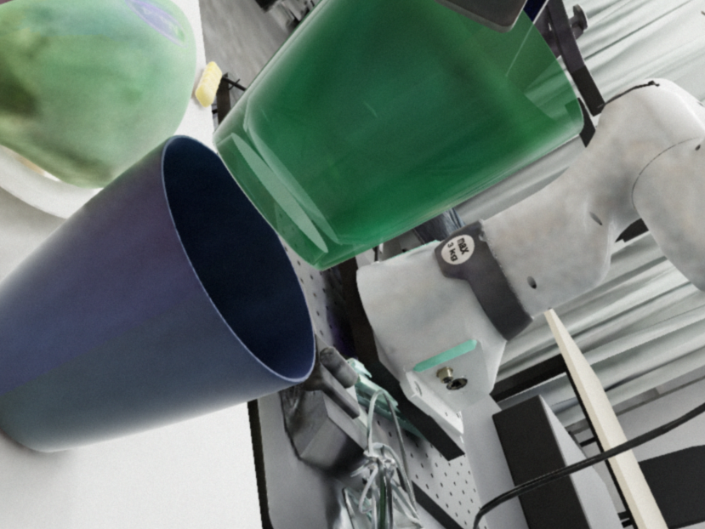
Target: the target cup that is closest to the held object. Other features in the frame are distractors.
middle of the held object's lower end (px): (266, 203)
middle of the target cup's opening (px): (242, 256)
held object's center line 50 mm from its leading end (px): (402, 95)
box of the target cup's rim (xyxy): [161, 139, 311, 379]
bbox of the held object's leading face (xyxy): [209, 134, 321, 273]
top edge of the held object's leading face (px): (211, 134)
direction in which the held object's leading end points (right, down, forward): [-0.78, 0.62, 0.07]
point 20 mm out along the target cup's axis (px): (301, 224)
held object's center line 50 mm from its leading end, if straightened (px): (418, 120)
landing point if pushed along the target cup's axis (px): (233, 221)

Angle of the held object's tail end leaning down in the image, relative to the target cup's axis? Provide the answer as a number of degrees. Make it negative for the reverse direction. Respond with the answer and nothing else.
-10

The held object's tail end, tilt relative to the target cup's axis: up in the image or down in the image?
up

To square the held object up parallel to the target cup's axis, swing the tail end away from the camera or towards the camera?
towards

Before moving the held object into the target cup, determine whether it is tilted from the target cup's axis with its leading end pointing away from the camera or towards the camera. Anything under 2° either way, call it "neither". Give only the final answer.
towards

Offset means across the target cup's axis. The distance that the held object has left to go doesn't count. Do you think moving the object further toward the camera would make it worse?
No

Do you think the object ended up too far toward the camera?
No
